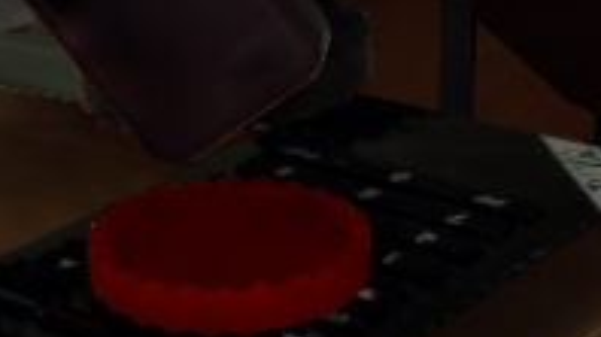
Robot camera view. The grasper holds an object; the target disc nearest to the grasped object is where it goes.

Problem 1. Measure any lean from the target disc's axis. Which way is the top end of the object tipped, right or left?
It's tipped left.
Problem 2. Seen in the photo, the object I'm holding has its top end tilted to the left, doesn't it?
Yes
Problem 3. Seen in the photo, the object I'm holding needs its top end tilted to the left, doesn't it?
No
